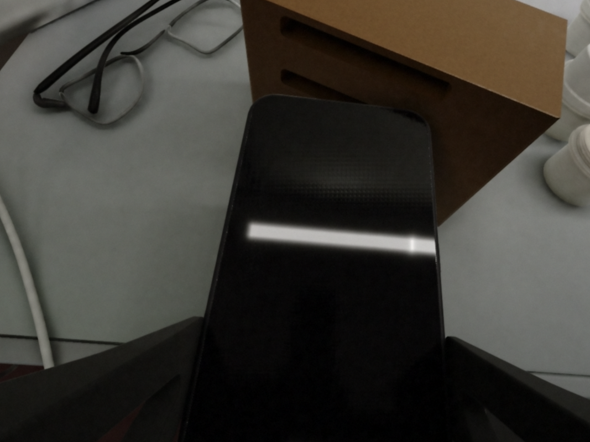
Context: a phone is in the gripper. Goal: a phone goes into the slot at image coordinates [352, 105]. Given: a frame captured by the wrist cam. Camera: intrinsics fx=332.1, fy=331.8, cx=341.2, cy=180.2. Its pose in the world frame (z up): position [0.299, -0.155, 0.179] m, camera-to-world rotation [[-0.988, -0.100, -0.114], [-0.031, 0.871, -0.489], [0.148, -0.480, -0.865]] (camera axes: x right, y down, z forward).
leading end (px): (342, 106)
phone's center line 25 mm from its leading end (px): (338, 162)
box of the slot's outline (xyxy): [280, 67, 429, 142]
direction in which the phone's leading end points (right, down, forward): [0.06, -0.90, 0.43]
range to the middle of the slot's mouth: 15.0 cm
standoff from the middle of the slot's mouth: 13.7 mm
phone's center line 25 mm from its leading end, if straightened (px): (315, 153)
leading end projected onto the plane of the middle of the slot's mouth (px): (355, 83)
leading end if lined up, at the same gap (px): (340, 127)
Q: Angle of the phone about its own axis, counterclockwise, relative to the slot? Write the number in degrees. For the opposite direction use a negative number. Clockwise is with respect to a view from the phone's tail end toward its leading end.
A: 1
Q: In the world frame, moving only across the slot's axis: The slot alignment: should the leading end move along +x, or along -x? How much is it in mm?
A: -x, 0.9 mm
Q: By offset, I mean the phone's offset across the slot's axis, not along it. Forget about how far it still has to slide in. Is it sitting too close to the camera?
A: Yes
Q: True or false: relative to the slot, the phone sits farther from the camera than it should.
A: False
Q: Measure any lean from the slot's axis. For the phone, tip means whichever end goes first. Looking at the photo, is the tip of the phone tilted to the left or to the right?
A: To the left.
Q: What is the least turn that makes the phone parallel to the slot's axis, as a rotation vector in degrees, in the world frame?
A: [4, -1, -20]
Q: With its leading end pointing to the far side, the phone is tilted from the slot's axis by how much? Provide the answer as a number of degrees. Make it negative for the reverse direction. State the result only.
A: -1
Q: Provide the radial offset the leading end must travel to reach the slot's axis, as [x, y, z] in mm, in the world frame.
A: [-0.9, 0.3, -12.5]
